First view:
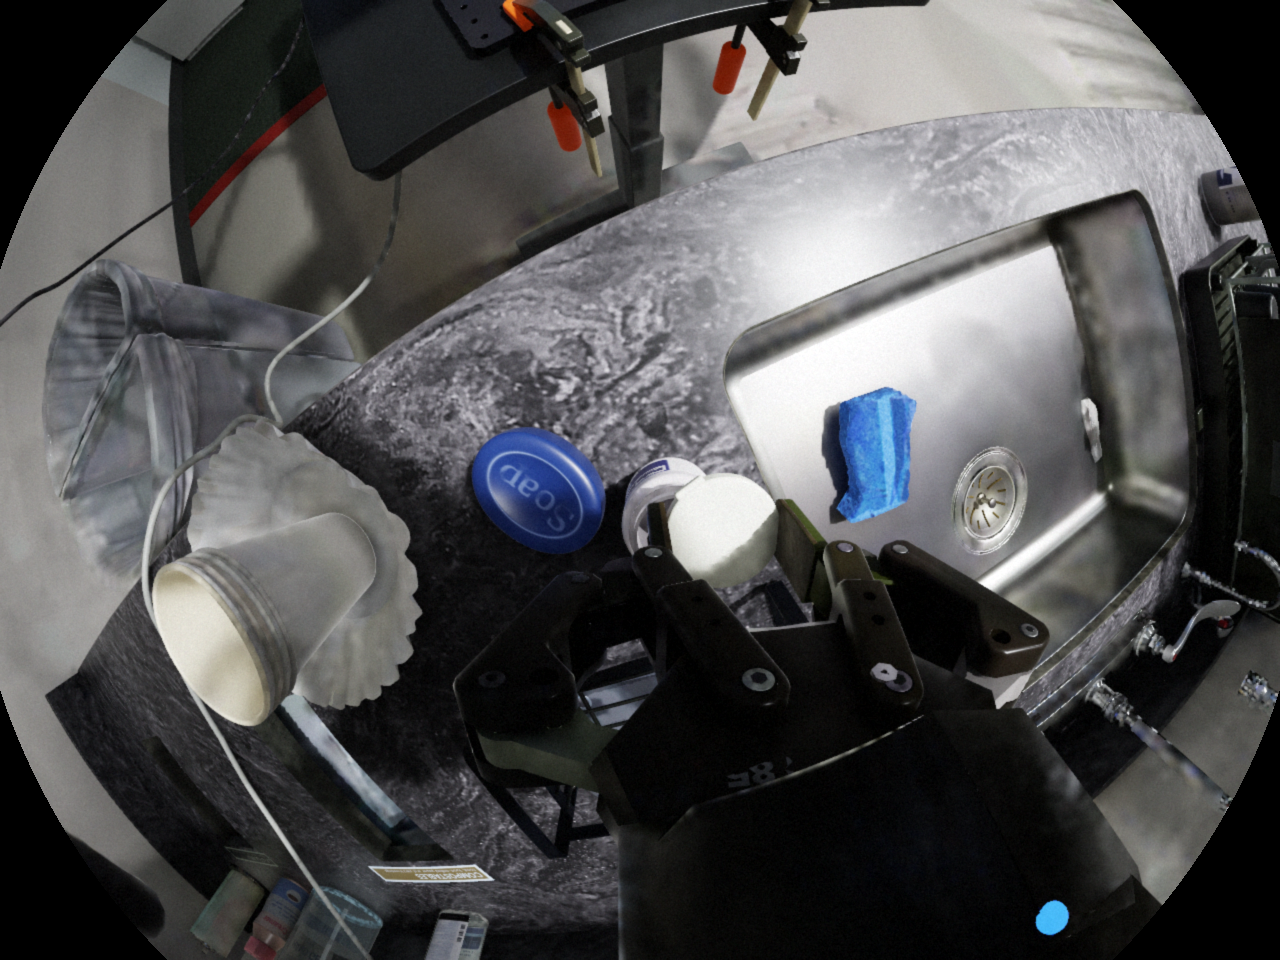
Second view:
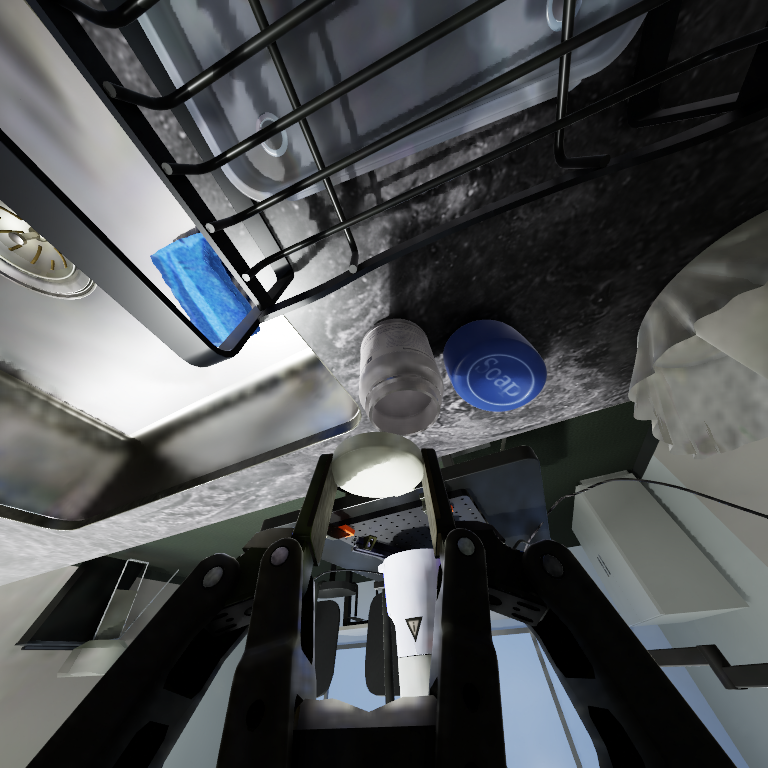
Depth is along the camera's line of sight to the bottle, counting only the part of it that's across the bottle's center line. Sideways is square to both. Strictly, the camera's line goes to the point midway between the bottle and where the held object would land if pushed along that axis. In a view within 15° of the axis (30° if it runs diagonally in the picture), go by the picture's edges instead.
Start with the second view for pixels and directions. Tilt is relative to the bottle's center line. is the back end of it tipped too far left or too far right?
left
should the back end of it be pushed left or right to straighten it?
right
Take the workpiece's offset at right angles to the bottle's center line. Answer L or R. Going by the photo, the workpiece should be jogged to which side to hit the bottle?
R
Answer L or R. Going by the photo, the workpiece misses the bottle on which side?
L
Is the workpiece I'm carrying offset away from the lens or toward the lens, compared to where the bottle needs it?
It's offset away from the lens.
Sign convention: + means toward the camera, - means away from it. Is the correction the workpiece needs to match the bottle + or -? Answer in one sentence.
The correction is +.
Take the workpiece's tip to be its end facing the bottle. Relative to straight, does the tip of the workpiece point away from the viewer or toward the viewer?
away
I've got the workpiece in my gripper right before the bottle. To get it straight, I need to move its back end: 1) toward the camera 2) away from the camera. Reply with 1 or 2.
2
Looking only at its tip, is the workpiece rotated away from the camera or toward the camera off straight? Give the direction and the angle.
Away from the camera, 2°
